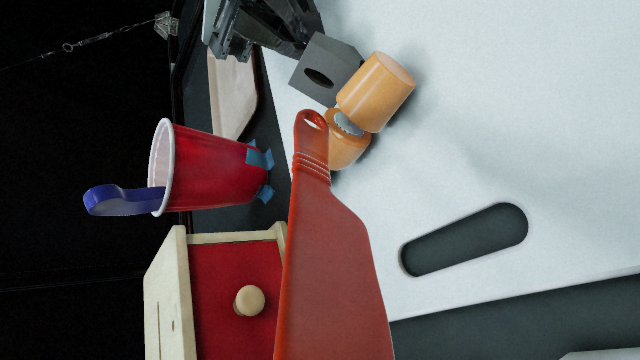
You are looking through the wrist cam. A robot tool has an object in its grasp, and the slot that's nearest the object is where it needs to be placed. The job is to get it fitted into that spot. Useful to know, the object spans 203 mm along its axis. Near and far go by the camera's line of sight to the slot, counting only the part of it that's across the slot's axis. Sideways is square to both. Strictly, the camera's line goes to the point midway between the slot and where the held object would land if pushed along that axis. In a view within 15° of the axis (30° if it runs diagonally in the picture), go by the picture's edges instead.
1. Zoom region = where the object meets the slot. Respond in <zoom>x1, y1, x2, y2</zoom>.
<zoom>190, 10, 380, 200</zoom>
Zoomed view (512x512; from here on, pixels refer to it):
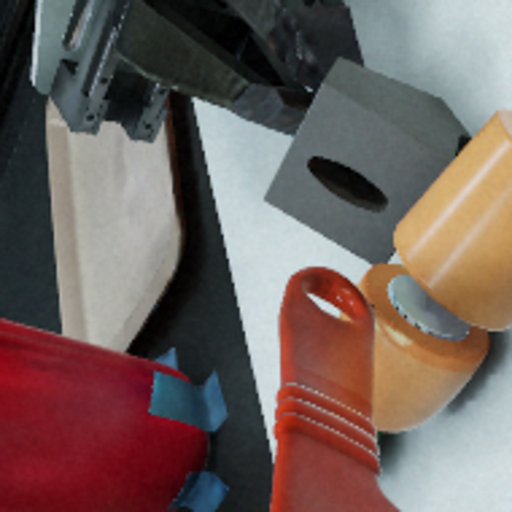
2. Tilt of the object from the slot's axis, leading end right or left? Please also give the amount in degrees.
left, 10°
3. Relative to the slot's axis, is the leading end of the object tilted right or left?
left
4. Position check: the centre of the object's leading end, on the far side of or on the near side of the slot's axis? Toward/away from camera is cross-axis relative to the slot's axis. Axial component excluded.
far side
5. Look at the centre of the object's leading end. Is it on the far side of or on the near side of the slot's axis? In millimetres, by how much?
far side, 10 mm
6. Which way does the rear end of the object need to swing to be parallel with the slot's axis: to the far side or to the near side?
far side
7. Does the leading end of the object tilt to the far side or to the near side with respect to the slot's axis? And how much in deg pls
far side, 9°
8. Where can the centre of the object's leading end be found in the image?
(327, 280)
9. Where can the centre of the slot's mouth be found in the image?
(348, 184)
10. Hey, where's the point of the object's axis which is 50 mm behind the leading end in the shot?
(335, 383)
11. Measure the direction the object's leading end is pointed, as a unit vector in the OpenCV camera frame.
[-0.05, -0.57, 0.82]
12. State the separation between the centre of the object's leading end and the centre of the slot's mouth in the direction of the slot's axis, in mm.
33 mm
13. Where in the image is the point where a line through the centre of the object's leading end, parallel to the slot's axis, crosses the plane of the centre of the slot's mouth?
(351, 223)
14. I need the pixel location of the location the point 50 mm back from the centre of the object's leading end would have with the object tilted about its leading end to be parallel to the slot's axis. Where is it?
(279, 397)
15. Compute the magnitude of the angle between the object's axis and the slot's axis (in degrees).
14°
